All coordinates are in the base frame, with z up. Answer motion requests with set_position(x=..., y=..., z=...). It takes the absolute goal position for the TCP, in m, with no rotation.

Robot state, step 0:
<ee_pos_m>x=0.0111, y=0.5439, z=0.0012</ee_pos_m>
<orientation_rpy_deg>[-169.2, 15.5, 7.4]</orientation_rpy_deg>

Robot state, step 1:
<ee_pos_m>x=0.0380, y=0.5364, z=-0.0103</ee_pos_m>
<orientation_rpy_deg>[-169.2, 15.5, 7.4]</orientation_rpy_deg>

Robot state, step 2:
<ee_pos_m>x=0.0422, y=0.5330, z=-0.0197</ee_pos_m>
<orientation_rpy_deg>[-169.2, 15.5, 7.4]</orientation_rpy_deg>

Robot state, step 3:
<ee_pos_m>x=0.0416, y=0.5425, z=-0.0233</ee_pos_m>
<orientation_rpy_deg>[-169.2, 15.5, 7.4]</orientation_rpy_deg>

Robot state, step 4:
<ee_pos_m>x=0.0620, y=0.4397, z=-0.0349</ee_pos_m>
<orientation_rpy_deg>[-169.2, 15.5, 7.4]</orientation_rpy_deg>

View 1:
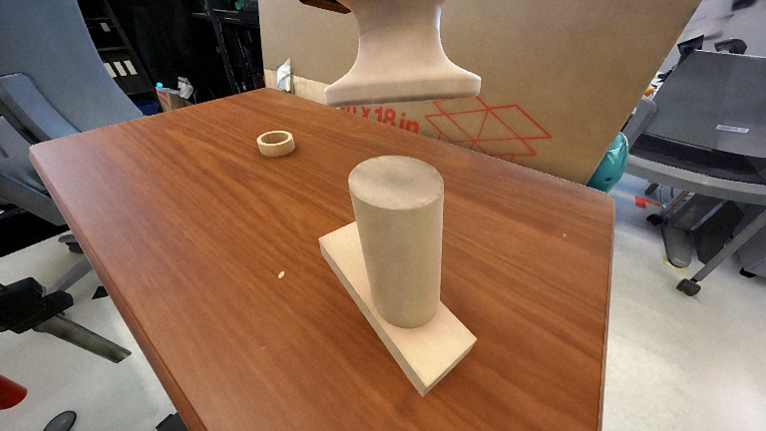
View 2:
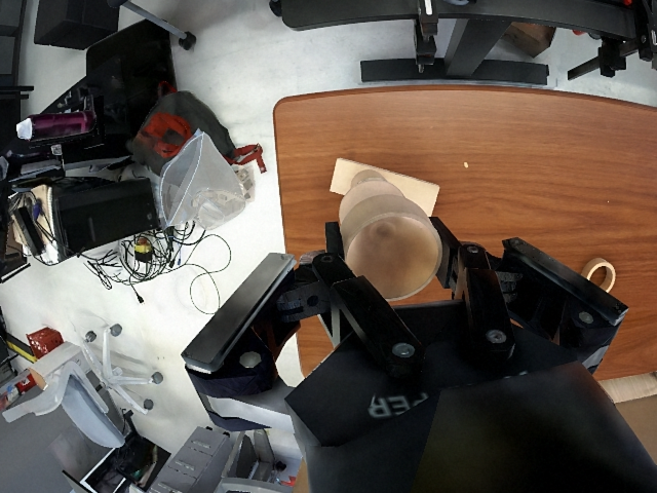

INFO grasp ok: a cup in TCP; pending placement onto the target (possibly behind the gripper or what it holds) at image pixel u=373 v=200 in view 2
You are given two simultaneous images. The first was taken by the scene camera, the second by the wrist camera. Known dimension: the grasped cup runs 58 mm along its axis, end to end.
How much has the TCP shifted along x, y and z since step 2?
x=0.0198, y=-0.0933, z=-0.0152

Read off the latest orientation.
[-169.2, 15.5, 7.4]
